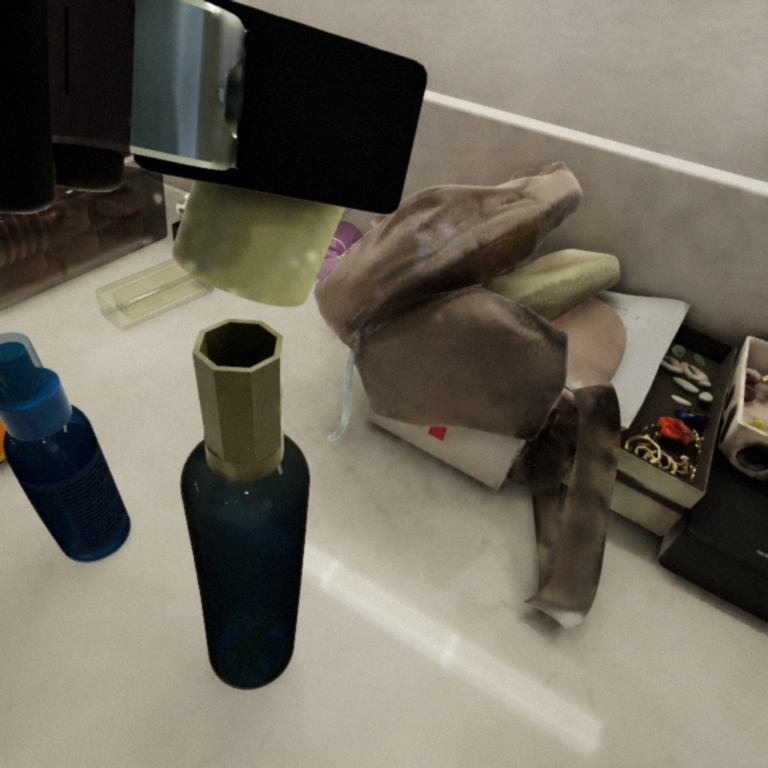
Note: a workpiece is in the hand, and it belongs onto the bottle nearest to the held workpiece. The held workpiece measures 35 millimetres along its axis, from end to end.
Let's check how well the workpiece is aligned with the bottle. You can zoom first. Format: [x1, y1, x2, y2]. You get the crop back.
[30, 60, 480, 510]
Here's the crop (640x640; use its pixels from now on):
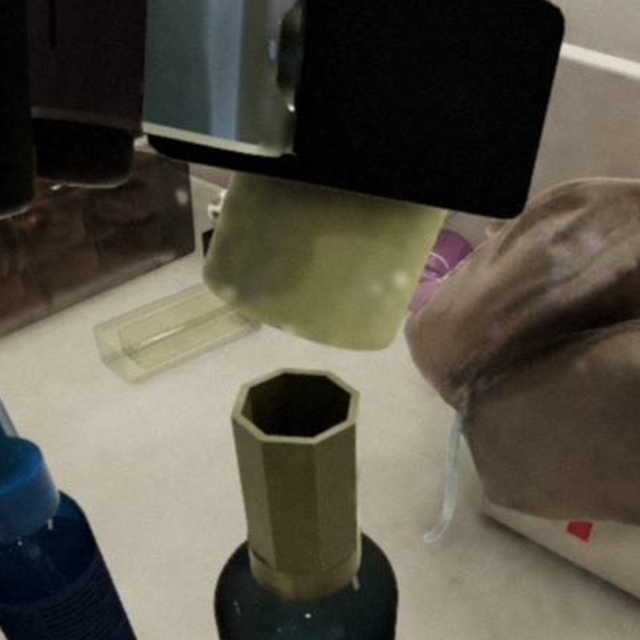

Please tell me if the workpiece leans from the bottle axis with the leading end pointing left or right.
left

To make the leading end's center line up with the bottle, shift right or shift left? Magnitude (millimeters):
left, 1 mm

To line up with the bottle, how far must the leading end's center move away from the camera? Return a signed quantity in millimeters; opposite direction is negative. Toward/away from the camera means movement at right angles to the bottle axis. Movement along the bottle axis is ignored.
12

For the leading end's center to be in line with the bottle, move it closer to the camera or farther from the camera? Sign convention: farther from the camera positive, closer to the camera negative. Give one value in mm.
12

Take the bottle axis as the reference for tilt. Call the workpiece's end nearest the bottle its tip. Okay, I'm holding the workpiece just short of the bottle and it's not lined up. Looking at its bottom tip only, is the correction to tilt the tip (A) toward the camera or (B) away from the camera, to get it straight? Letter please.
B

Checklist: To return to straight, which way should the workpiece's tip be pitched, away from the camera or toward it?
The tip should be pitched 16.4° away from the camera.

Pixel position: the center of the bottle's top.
[297, 404]

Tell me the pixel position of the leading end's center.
[298, 313]

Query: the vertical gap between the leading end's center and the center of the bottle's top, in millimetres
24 mm

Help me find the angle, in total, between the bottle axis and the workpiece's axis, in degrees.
26.7 degrees
